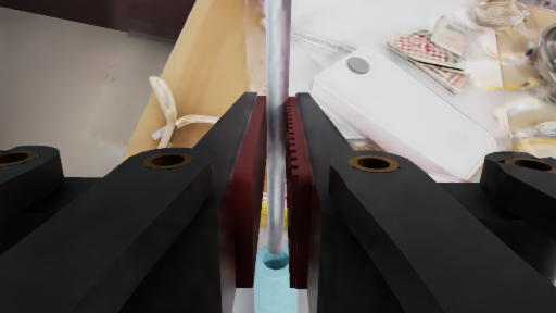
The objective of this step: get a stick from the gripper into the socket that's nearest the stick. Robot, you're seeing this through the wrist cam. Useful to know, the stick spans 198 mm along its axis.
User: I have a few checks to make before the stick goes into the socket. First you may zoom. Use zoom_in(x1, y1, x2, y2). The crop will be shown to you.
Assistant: zoom_in(210, 190, 330, 310)
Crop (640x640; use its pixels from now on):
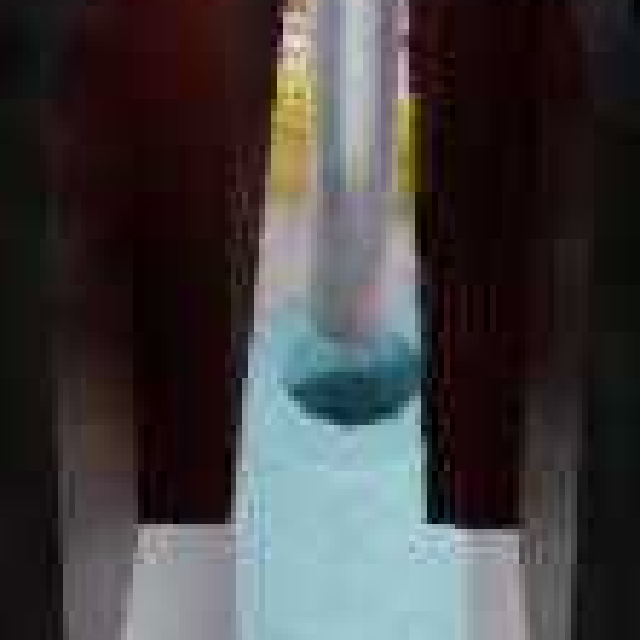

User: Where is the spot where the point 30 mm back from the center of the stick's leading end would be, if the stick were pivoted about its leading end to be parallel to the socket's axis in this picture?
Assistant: (350, 25)

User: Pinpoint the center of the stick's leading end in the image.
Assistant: (350, 312)

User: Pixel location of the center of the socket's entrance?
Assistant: (352, 371)

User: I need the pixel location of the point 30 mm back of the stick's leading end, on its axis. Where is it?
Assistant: (353, 65)

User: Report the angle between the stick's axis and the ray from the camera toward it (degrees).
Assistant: 36 degrees

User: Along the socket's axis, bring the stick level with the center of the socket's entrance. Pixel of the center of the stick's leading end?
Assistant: (350, 324)

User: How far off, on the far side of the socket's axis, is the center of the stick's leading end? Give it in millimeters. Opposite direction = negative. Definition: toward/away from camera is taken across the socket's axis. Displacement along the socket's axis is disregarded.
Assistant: 5

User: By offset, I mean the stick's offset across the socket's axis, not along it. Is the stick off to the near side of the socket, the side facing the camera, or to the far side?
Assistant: far

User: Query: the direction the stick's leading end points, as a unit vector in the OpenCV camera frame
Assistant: [-0.01, 0.76, 0.64]

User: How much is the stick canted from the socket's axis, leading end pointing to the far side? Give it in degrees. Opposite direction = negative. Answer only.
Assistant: 8

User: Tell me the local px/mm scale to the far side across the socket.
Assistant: 9.3
